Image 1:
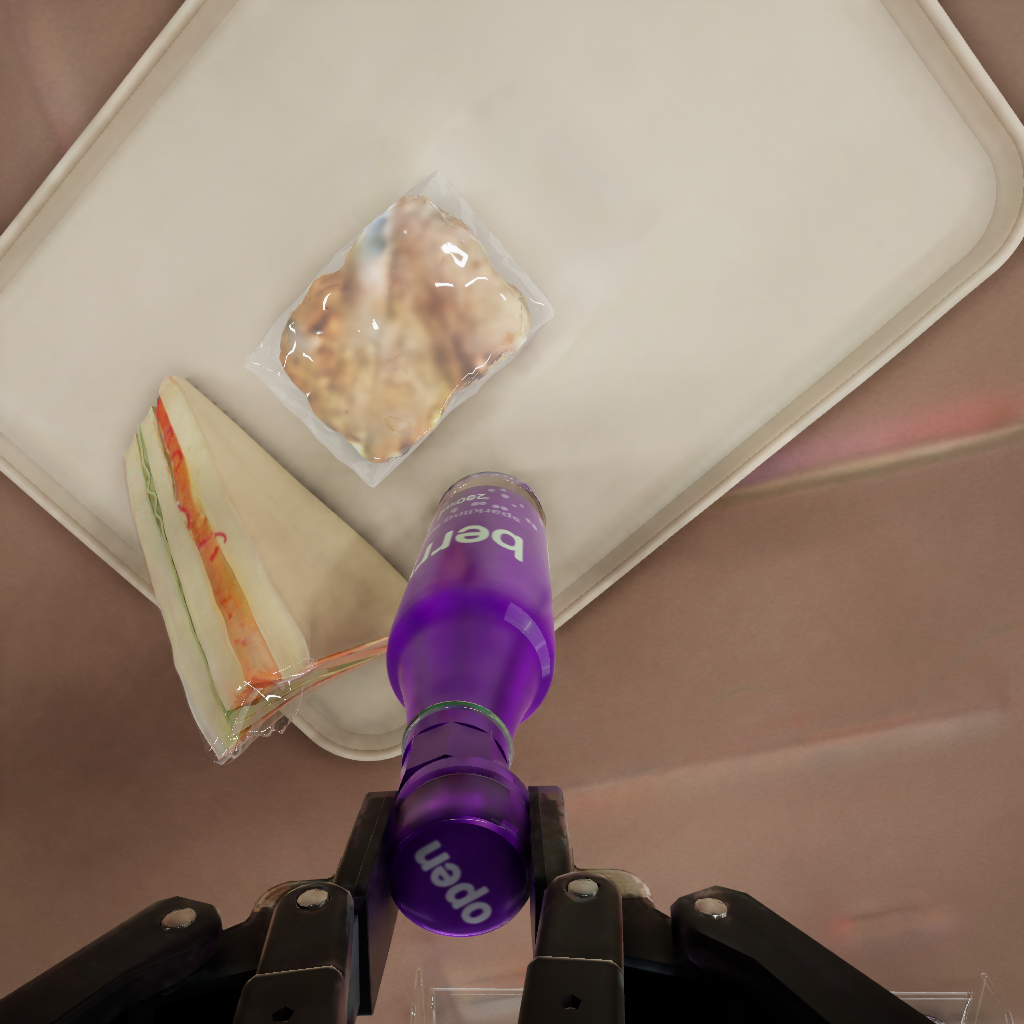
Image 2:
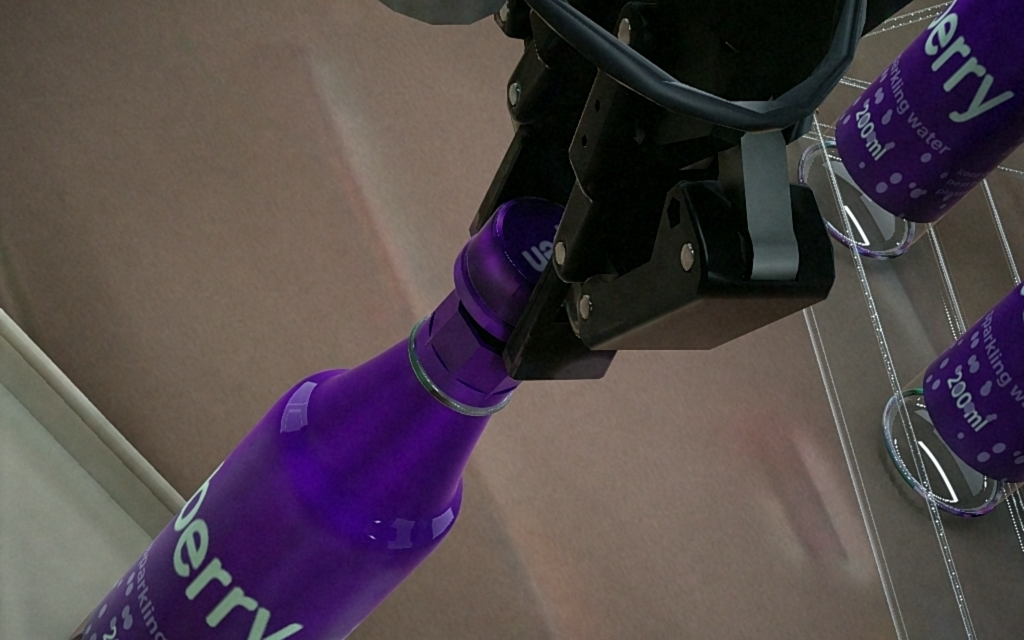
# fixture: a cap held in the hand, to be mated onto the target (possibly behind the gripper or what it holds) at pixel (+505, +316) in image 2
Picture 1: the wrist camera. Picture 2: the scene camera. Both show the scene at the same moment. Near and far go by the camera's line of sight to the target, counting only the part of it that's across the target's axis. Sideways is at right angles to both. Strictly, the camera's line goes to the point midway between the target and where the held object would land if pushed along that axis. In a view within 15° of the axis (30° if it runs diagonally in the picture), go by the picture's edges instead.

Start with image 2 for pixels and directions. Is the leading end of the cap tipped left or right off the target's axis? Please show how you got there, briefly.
Leading end at (514, 293)
10 mm back along its center line: (536, 266)
If it were straight, that would be at (538, 267)
The difference has a component of 2.4 px left
At about 4.75 px/mm, that's 2.4 / 4.75 = 0.5 mm
Its rear end leans asin(0.5 / 10) = 3° that way, so its leading end points right
So: Right

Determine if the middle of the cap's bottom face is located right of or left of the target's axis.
Left

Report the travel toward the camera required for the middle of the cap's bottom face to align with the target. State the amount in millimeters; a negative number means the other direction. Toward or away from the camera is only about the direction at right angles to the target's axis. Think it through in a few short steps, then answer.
Image 2: leading end at (514, 293), target at (505, 316)
Image 1: leading end at (464, 818), target at (450, 803)
Let g be the gap along the axis, d the offset away from image 2's camera, and s the offset to the right in image 2
s ≈ -2.0 mm
In image 2 it looks 4.8 mm out along the axis: 0.75 g + 0.66 d = 4.8
In image 1 it looks 3.4 mm across the axis (right is positive): 0.81 d - 0.58 s = 3.4
Solving: g = 4.0 mm, d = 2.8 mm
So: 2.8
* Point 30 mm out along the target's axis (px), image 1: (433, 919)
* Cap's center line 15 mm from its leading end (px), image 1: (460, 870)
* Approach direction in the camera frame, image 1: [0.02, -0.31, 0.95]
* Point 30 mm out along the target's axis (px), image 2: (580, 237)
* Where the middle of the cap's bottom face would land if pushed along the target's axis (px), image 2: (504, 304)
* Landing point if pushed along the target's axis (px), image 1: (466, 805)

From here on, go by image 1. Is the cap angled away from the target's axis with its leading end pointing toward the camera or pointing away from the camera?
Away

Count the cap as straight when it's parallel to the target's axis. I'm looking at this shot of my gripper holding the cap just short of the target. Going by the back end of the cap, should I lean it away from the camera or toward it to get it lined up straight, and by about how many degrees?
Away from the camera, 3°
